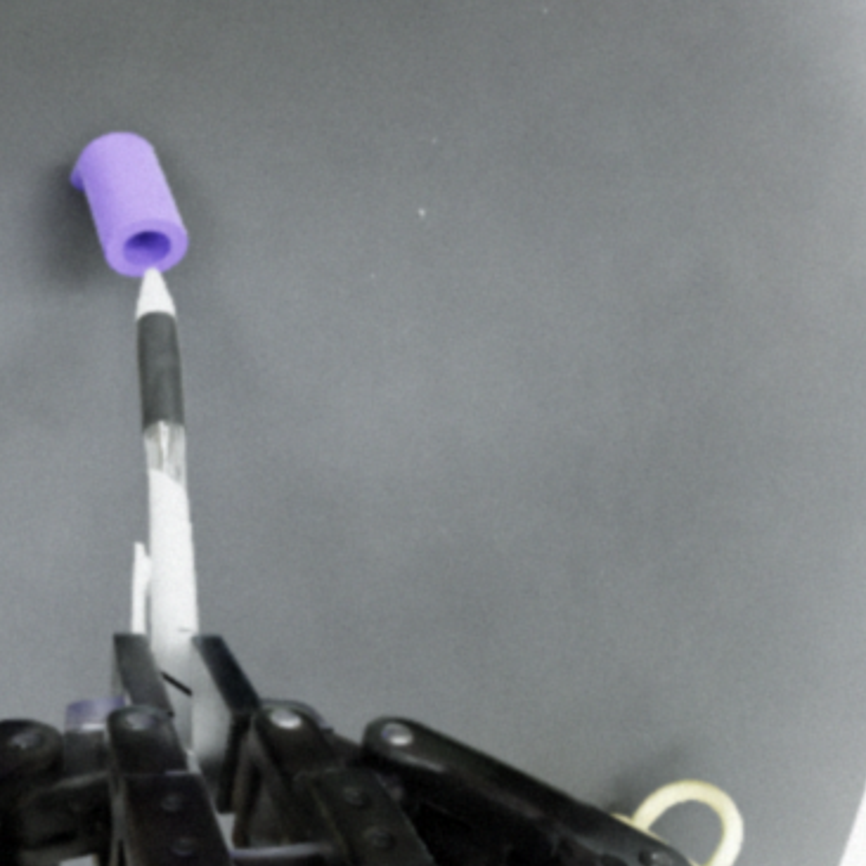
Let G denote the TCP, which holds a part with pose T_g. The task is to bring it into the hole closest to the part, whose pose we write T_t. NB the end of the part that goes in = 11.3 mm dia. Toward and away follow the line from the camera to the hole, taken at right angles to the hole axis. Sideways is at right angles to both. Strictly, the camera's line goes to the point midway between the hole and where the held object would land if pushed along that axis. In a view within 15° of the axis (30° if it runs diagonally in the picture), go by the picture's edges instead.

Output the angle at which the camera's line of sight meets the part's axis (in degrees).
47°

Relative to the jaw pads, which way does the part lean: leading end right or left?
right

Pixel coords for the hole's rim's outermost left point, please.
(122, 255)

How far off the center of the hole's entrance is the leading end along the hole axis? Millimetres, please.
7.3 mm

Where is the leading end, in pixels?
(152, 272)

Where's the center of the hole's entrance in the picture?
(146, 248)

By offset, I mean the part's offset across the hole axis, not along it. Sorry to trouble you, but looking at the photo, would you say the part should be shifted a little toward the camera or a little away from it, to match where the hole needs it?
toward

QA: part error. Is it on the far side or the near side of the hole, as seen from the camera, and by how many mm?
Far side, 2.5 mm

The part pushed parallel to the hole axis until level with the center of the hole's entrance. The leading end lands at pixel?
(146, 254)

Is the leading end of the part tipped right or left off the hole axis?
right

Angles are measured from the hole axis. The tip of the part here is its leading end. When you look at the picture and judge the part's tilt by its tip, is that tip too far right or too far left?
The tip is too far right.
